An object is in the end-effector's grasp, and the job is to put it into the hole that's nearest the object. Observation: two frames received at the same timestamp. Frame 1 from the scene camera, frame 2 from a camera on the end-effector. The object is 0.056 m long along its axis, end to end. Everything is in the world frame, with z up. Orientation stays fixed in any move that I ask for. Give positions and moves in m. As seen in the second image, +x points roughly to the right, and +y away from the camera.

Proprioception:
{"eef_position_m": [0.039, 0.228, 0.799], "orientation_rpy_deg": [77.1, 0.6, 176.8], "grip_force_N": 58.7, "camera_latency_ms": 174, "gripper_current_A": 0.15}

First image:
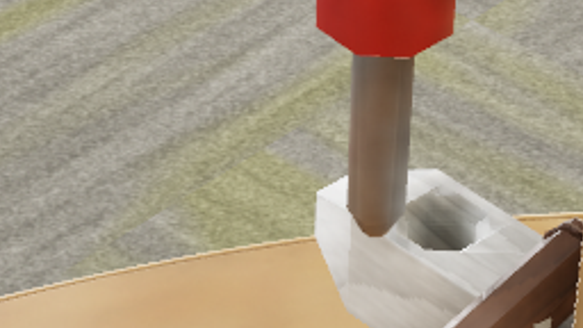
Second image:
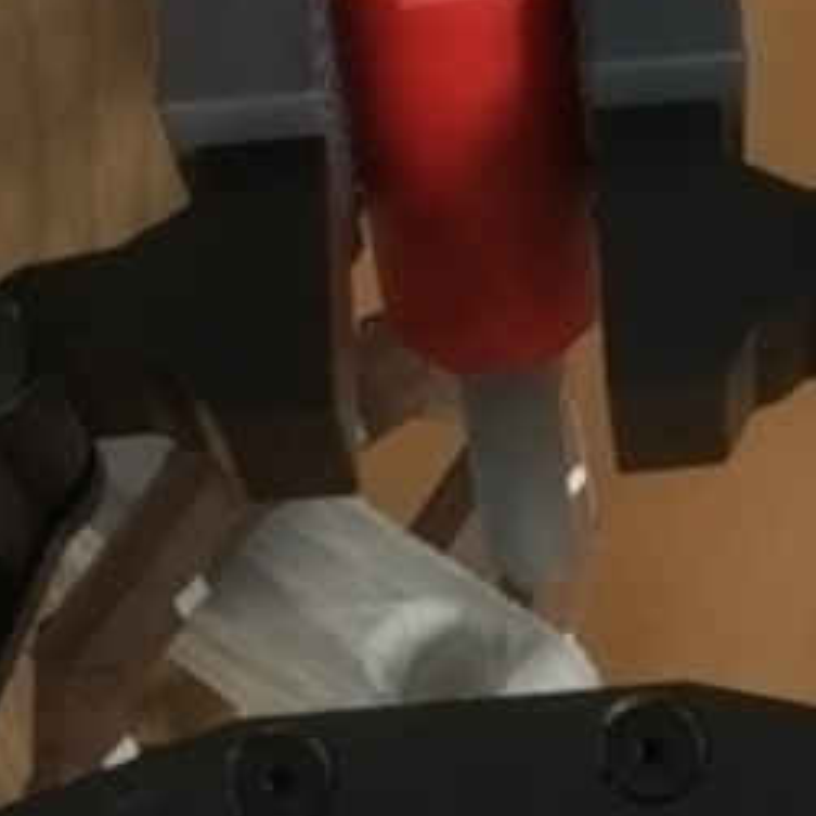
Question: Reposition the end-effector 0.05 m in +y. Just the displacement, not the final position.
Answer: [0.000, 0.050, 0.000]
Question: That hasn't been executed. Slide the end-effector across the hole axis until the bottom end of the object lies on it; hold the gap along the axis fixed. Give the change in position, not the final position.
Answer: [-0.007, -0.004, 0.000]
